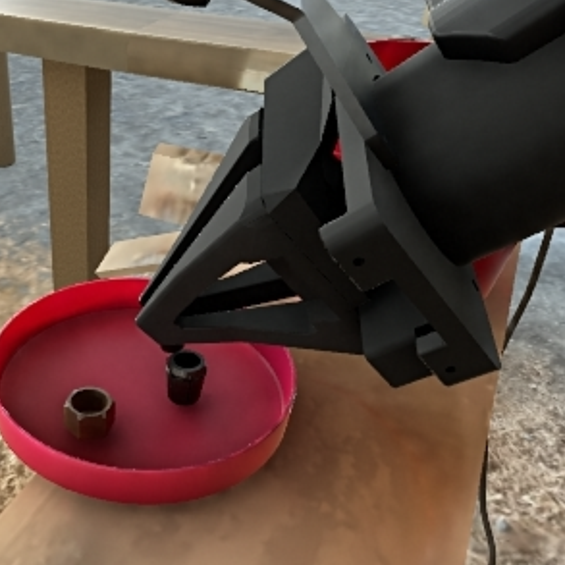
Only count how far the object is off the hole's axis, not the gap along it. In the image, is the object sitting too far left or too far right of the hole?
Left
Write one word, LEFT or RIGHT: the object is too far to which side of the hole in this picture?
LEFT
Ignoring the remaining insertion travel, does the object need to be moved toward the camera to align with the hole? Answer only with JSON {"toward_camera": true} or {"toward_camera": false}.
{"toward_camera": true}
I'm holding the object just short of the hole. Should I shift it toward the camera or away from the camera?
I should shift it toward the camera.
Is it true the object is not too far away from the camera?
No
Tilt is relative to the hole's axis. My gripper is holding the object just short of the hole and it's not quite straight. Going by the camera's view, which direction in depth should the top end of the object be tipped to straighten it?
Away from the camera
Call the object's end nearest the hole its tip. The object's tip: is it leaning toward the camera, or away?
away
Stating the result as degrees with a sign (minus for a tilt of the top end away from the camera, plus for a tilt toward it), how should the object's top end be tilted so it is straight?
-11°
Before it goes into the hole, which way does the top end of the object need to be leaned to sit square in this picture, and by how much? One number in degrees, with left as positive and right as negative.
-13°
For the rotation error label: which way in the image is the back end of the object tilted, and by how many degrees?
Left, 13°
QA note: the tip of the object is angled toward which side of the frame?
Right
